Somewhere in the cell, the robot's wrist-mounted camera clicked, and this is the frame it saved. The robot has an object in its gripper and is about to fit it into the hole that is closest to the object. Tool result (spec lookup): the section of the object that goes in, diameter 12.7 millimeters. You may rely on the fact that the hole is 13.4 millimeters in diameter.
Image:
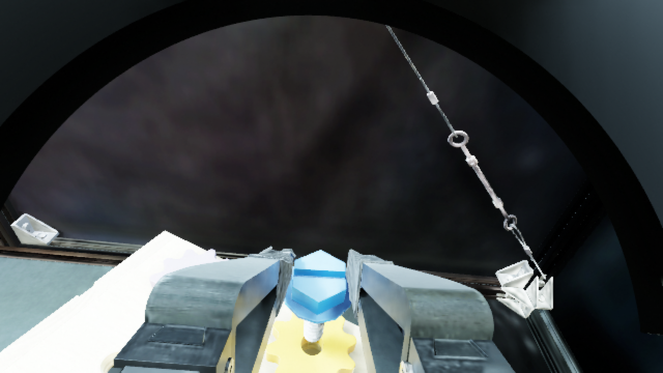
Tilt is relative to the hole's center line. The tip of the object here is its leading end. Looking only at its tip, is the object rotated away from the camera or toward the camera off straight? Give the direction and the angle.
Away from the camera, 5.8°
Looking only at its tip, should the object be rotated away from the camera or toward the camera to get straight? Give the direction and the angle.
Toward the camera, 5.8°
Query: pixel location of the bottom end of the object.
(313, 332)
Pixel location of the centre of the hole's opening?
(312, 343)
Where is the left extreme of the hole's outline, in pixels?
(301, 342)
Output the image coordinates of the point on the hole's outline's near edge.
(310, 355)
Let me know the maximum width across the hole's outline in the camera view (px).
23
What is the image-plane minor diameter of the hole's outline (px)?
22
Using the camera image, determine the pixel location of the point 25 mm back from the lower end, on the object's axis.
(315, 310)
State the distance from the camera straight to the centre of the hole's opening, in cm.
21.8 cm
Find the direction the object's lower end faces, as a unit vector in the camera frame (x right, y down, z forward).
[-0.09, 0.74, 0.66]
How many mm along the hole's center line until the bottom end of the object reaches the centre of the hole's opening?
12.5 mm
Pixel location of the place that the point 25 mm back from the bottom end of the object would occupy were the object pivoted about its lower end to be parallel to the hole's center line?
(317, 306)
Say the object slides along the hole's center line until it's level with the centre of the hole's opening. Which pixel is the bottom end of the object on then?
(311, 343)
